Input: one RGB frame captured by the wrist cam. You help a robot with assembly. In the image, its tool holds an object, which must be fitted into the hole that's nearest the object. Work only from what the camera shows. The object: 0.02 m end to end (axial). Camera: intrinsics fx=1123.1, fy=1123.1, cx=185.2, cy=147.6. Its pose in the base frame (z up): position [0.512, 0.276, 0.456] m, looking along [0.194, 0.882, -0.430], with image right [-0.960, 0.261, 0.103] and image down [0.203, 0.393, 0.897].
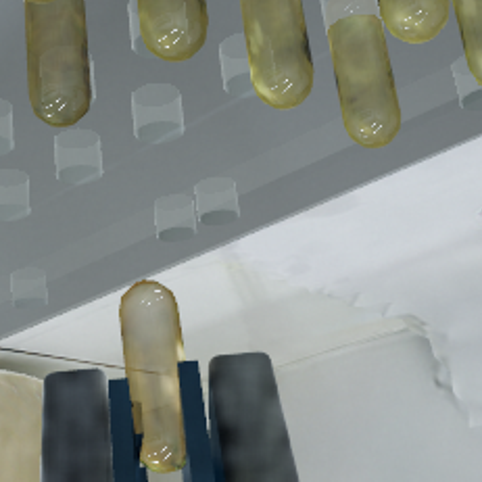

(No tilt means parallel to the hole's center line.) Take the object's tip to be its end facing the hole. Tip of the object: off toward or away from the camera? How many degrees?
Away, 4.9°

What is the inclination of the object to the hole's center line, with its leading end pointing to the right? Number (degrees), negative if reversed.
-1.8

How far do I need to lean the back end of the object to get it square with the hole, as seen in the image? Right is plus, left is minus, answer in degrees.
-1.8°

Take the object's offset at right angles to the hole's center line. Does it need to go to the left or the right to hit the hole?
right

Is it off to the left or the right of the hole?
left

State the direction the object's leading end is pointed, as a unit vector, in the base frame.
[0.05, 0.07, -1.00]

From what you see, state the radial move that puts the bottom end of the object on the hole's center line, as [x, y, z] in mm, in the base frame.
[-4.8, -1.7, 0.0]

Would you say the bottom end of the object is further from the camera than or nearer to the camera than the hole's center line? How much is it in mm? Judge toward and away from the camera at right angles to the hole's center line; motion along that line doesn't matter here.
Further, 2.9 mm

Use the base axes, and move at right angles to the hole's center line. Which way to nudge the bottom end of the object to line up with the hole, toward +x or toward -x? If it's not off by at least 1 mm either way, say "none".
-x
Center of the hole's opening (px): [160, 44]
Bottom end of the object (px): [144, 282]
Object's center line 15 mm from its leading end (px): [162, 425]
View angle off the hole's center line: 59.1 degrees
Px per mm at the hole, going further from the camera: 4.7
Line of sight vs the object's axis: 66.2 degrees
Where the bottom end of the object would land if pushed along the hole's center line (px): [124, 61]
